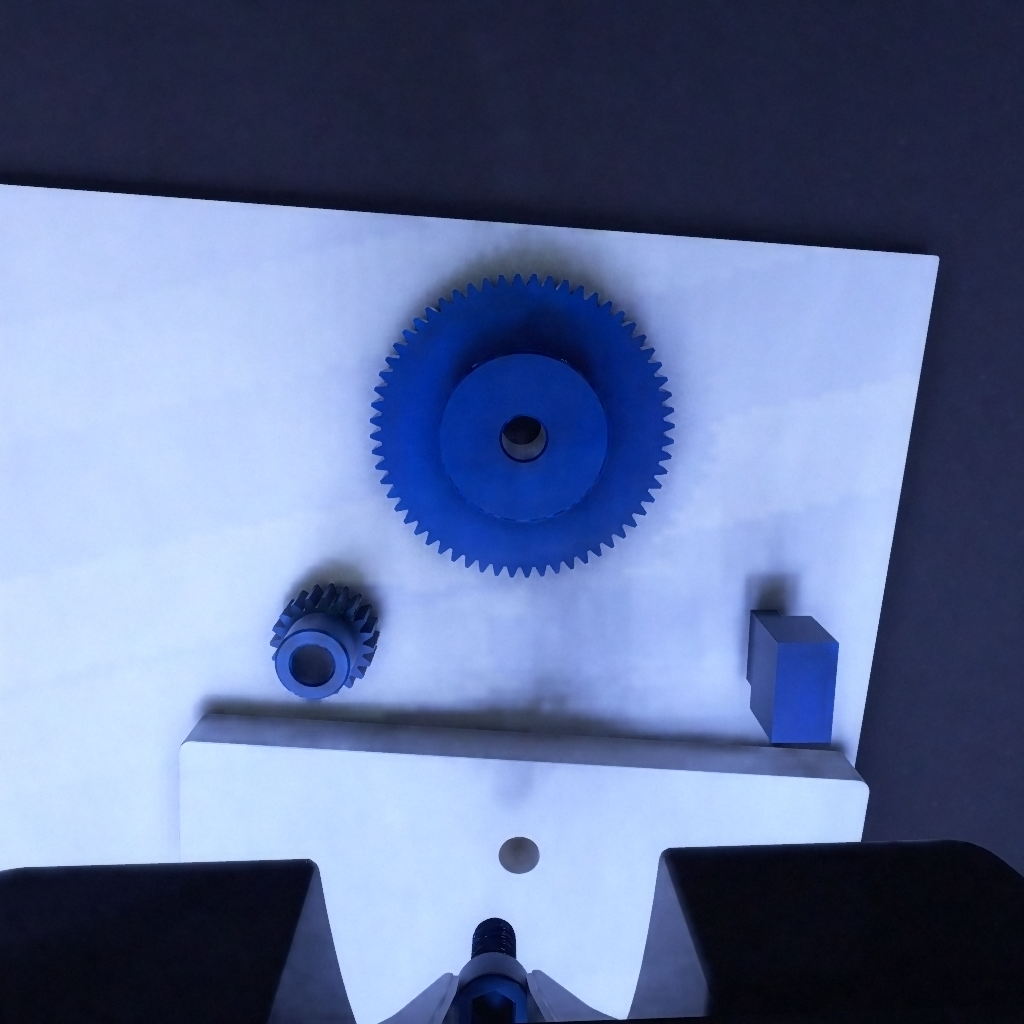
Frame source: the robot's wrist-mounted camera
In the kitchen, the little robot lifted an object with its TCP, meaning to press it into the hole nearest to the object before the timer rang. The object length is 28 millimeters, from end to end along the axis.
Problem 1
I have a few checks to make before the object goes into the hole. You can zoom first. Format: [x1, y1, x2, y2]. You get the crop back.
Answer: [320, 680, 660, 1020]
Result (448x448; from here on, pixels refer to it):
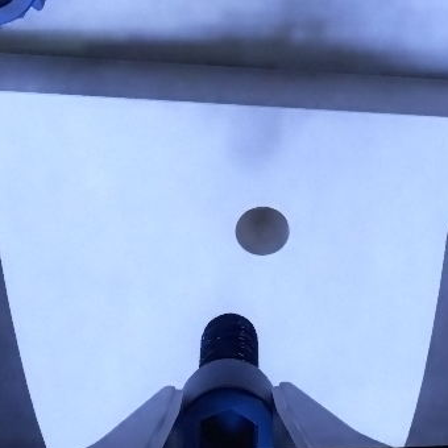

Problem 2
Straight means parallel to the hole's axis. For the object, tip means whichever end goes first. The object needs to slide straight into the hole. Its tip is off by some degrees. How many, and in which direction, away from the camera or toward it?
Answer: 15 degrees, away from the camera.

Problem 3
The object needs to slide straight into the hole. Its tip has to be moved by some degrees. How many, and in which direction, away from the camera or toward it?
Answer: 15 degrees, toward the camera.

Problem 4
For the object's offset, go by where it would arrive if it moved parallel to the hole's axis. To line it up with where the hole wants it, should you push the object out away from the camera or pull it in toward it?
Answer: Push out

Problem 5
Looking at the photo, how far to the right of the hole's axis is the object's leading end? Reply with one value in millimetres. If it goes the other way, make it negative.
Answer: -5.3

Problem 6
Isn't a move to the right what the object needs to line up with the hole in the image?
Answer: Yes

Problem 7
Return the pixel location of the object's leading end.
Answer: (229, 340)

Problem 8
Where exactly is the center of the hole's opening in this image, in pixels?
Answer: (262, 231)

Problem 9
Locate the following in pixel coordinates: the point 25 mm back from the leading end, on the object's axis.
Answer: (227, 427)

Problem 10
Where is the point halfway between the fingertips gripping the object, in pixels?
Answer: (223, 414)

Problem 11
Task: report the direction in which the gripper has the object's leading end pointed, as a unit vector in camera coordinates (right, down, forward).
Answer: [-0.01, 0.05, 1.00]

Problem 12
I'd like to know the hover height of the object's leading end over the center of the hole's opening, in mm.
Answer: 31.2 mm

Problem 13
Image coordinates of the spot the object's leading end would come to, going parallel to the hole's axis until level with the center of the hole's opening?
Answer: (230, 214)
